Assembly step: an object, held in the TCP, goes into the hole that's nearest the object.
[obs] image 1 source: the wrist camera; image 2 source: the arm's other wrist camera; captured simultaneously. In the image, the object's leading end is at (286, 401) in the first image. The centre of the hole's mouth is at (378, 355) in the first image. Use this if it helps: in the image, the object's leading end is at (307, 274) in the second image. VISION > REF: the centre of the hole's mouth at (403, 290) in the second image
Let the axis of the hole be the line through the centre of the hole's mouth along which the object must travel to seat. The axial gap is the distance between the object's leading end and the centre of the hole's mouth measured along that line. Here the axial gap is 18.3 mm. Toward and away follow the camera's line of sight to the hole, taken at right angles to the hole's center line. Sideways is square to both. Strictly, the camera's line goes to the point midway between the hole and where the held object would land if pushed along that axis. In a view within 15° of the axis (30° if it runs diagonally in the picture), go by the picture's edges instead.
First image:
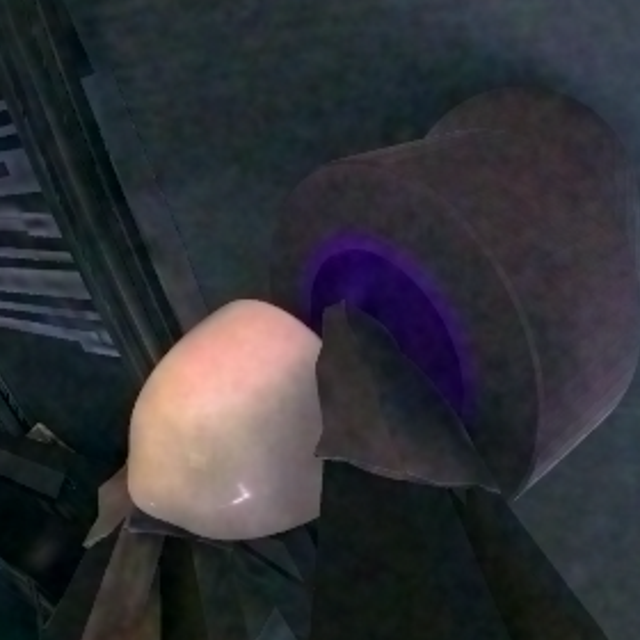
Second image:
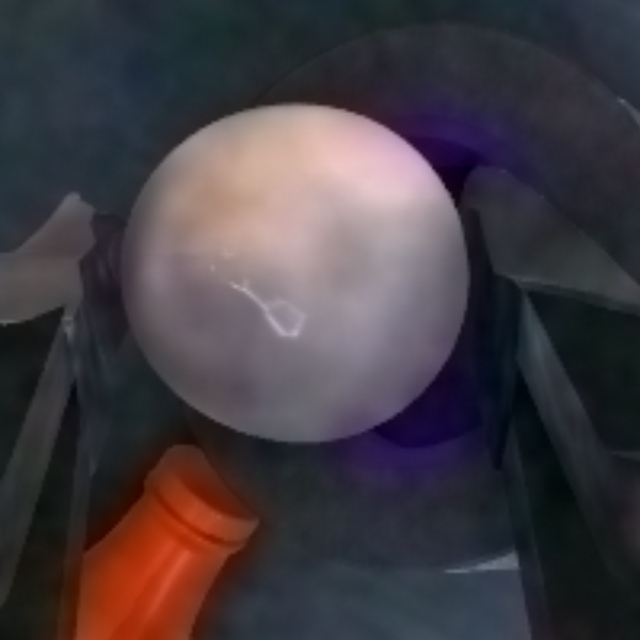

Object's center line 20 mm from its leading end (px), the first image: (195, 459)
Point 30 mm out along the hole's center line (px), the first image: (236, 424)
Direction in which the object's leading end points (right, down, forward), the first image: [0.69, -0.34, 0.64]
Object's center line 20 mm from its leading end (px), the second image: (249, 260)
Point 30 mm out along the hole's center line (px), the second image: (299, 249)
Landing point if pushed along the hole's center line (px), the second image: (369, 296)
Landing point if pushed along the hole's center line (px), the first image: (366, 362)
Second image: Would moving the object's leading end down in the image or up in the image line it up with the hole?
Up
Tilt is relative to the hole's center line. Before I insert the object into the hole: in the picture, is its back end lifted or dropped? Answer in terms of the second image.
Dropped
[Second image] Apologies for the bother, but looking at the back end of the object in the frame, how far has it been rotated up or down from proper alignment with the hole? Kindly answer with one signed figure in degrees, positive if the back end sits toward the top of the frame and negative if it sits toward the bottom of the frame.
-2°
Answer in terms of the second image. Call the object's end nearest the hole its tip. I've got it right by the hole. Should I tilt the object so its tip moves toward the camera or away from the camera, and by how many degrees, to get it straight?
Tip toward the camera, 9°
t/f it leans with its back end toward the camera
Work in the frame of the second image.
true
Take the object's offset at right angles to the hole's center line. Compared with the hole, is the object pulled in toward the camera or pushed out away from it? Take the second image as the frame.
Pushed out
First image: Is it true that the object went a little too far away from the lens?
Yes
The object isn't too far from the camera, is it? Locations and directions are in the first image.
Yes, it is.
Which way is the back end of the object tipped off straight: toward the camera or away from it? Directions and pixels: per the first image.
The back end is tipped toward the camera.
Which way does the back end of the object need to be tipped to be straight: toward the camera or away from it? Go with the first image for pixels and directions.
The back end needs to be tipped away from the camera.
